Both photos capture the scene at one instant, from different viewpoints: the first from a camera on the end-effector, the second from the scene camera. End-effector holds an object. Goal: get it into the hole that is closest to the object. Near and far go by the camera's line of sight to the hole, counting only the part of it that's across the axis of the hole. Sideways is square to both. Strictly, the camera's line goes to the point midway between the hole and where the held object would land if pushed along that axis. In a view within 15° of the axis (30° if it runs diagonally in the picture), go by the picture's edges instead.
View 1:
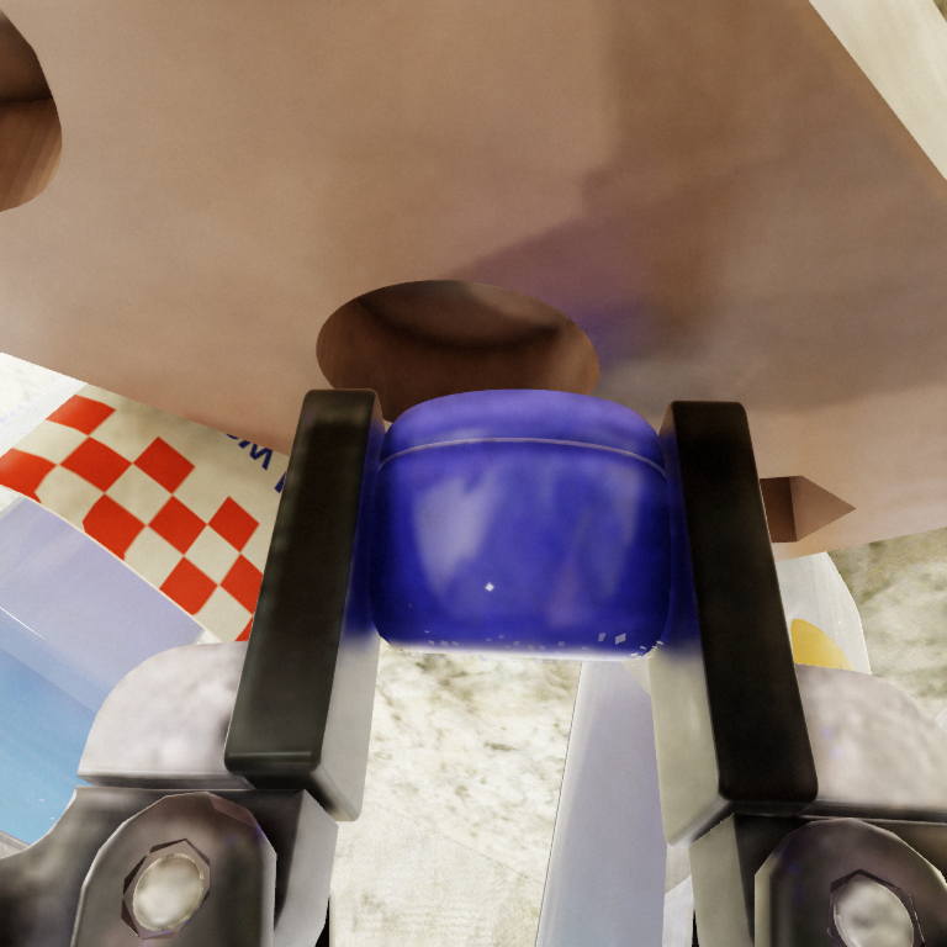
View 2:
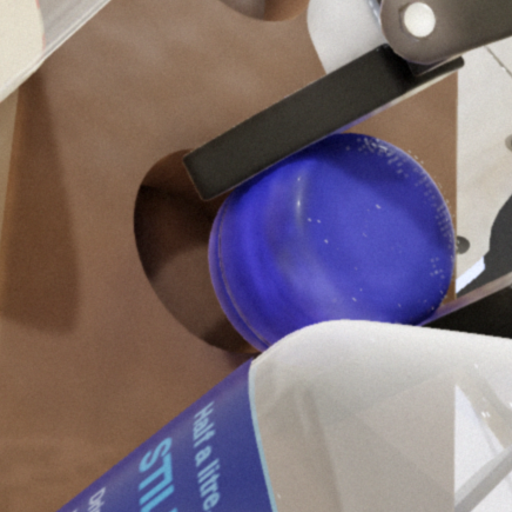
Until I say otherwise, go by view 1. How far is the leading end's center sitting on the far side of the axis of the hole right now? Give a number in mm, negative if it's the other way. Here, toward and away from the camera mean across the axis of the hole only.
-2.0

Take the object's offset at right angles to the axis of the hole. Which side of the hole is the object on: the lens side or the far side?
the lens side

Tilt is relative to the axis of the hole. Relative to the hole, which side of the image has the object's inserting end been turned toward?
Left

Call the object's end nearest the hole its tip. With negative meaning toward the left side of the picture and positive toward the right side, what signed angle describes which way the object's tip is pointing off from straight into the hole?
-2°

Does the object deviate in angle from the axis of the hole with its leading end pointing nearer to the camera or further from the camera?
nearer

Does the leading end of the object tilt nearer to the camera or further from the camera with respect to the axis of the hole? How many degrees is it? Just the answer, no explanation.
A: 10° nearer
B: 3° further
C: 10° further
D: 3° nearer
A

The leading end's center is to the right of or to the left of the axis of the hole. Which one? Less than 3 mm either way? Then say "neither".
right

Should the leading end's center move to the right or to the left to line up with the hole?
left

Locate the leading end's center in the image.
(521, 433)

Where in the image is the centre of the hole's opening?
(458, 372)

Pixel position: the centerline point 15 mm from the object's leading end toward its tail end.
(517, 573)

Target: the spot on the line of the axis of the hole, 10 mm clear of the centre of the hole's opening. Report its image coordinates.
(451, 450)

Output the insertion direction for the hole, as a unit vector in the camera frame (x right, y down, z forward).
[0.07, -0.91, 0.41]

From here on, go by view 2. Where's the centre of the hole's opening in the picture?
(222, 250)

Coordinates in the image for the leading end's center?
(290, 272)

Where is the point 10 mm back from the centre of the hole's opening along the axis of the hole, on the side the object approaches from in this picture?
(265, 226)

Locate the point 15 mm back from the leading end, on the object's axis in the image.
(347, 243)

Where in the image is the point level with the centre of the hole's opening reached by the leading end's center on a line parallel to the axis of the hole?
(253, 292)

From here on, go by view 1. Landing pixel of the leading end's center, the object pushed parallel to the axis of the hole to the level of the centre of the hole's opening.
(524, 366)

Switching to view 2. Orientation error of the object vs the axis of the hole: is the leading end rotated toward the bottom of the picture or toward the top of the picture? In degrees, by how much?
1° up
